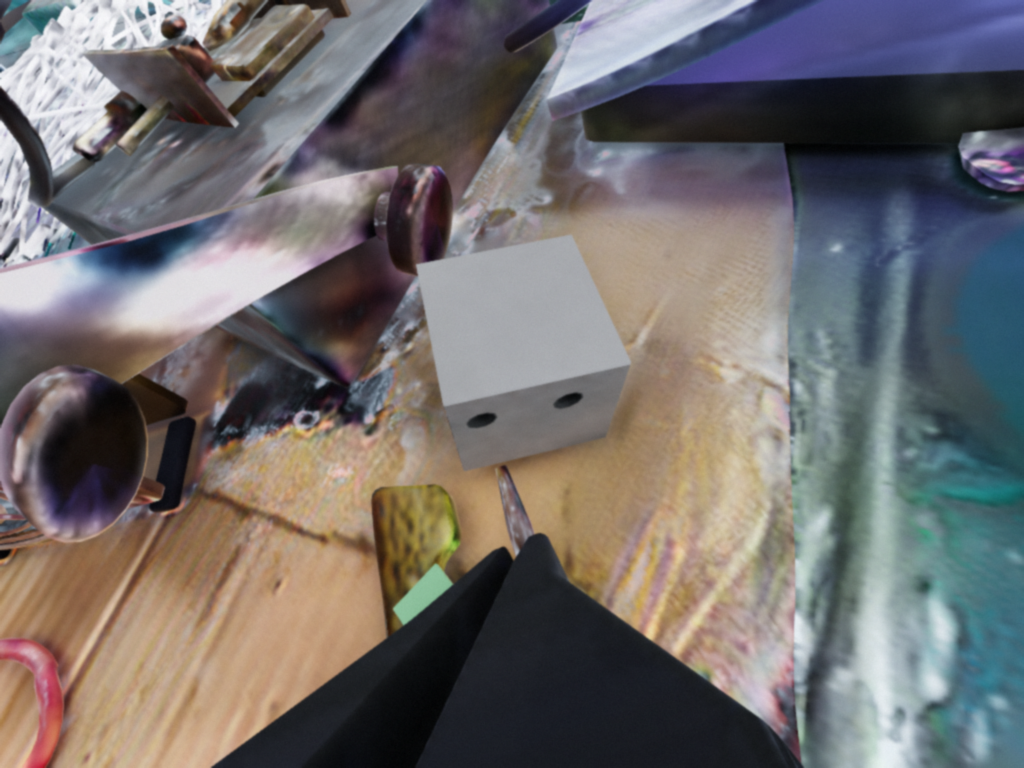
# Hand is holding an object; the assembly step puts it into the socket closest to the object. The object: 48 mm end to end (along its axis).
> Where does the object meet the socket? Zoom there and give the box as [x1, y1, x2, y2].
[380, 360, 570, 550]
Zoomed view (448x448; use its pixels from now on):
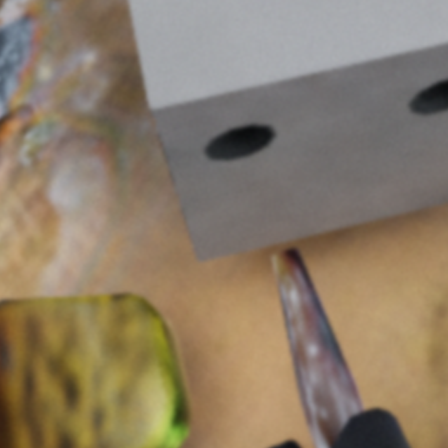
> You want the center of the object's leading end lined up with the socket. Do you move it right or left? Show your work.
Leading end at (284, 251), socket at (240, 142)
Gap along the axis ≈ 13.9 mm
Pushed straight in, it lands at (254, 130)
Its miss has a component of 16.9 px right
Scale that way ≈ 9.55 px/mm
Offset = 16.9 / 9.55 = 1.8 mm
Final answer: Left
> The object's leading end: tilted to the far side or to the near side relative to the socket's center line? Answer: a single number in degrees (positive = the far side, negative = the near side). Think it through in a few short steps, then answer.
If it were straight, the object would be seen about 68° from end-on
It's seen about 71° from end-on
Its tail end leans 71 - 68 = 3° to the far side, so its leading end points to the near side
Final answer: -3
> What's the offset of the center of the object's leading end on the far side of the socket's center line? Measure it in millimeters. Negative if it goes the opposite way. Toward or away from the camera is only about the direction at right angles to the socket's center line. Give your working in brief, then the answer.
Leading end at (284, 251), socket at (240, 142)
Gap along the axis ≈ 13.9 mm
Pushed straight in, it lands at (254, 130)
Its miss has a component of 8.9 px to the near side
Scale that way ≈ 4.46 px/mm
Offset = 8.9 / 4.46 = 2.0 mm
Final answer: -2.0
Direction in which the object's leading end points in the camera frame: [-0.29, -0.83, 0.47]
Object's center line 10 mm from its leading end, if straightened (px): (309, 350)
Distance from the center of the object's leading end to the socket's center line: 2.7 mm
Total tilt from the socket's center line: 4°
